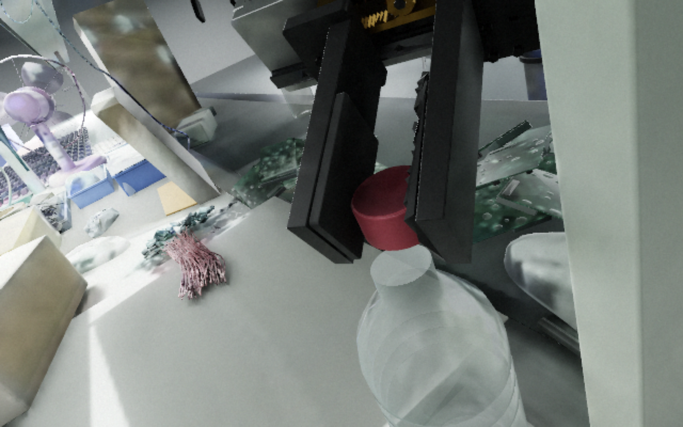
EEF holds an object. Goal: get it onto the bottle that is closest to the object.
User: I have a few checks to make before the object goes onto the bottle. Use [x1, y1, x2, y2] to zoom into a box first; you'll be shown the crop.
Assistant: [340, 180, 520, 360]
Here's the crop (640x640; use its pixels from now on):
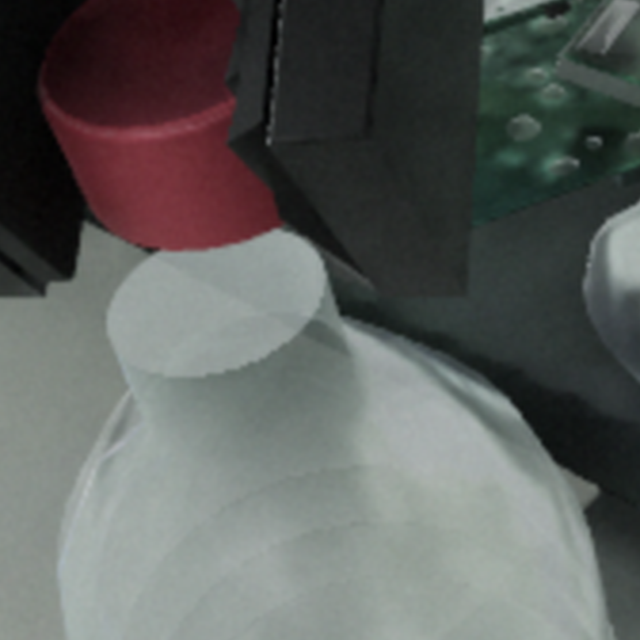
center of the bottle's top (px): [213, 296]
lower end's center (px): [223, 153]
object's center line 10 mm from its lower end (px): [189, 68]
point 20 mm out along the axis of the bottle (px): [153, 131]
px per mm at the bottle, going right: 10.3
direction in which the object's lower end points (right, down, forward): [0.38, 0.73, 0.56]
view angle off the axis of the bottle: 52°
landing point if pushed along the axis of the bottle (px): [276, 308]
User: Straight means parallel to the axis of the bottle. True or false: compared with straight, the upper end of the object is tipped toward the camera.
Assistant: True
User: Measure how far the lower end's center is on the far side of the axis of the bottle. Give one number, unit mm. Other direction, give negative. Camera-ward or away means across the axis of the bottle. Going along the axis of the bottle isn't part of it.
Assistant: -4.7
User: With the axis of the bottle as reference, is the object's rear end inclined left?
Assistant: yes
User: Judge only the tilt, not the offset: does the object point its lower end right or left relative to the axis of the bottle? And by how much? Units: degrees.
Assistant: 3° right
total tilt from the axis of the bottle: 7°
